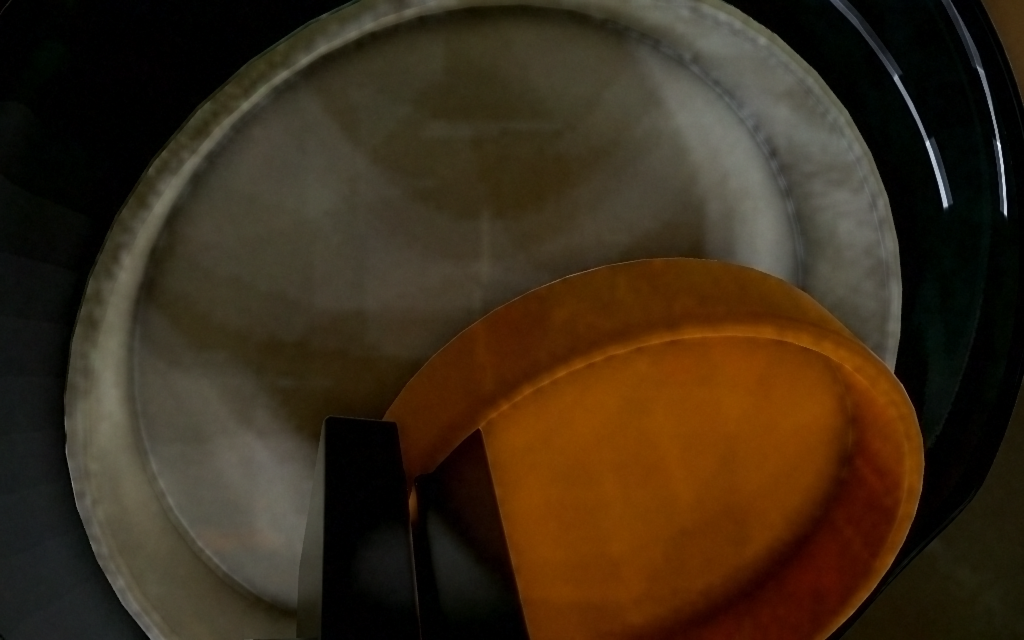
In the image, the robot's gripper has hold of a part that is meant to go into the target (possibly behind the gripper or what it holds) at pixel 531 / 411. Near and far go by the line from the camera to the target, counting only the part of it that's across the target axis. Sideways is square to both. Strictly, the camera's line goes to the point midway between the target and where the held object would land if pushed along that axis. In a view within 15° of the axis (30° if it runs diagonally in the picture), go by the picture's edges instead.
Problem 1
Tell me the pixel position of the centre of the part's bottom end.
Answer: [617, 481]
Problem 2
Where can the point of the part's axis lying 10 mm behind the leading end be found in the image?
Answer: [648, 548]
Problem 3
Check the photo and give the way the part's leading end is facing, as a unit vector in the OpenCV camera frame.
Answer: [-0.23, -0.56, 0.80]
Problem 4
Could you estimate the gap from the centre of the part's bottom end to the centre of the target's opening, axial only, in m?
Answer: 0.0061 m
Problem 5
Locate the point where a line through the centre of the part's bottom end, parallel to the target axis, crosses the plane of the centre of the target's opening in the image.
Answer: [597, 454]
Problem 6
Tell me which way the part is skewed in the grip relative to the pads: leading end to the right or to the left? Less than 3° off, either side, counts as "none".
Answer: left
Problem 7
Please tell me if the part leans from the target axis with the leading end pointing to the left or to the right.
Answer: right
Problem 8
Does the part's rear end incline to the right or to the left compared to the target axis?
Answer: left
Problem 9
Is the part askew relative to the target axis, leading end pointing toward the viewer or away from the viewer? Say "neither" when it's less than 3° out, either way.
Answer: toward
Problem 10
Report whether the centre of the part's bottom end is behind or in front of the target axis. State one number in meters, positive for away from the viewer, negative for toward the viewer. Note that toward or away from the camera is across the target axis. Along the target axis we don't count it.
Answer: 0.0100
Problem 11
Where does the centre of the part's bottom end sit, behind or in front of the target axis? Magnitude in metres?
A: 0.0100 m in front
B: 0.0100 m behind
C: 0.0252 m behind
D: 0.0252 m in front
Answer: B
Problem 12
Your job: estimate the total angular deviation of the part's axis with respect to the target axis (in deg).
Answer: 11°
